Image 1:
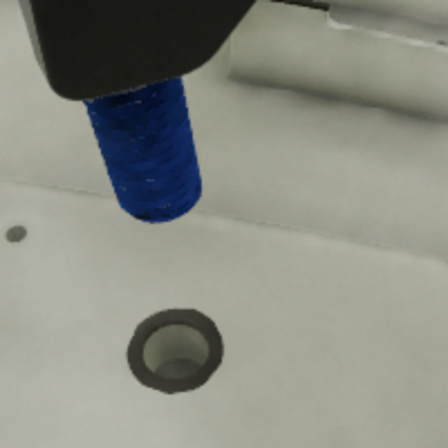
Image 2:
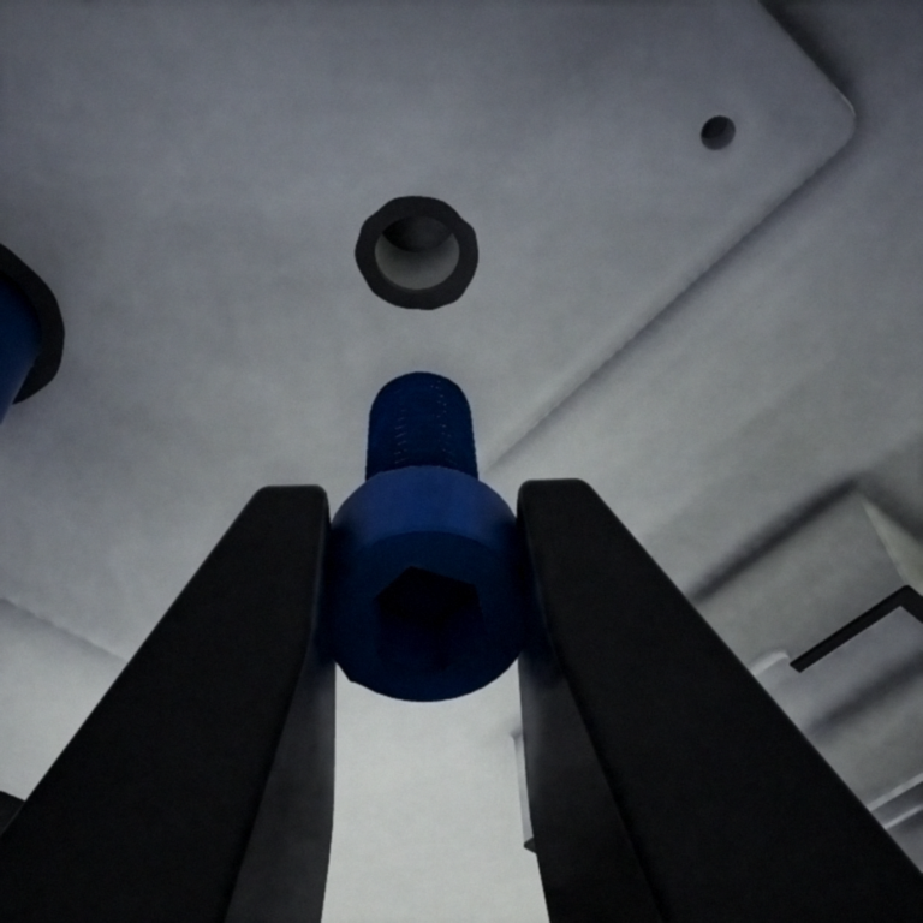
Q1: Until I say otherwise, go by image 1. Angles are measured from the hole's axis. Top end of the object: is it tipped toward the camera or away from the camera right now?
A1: toward
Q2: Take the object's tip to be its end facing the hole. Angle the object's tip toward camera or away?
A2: toward
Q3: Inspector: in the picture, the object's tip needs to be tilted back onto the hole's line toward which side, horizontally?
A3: Left
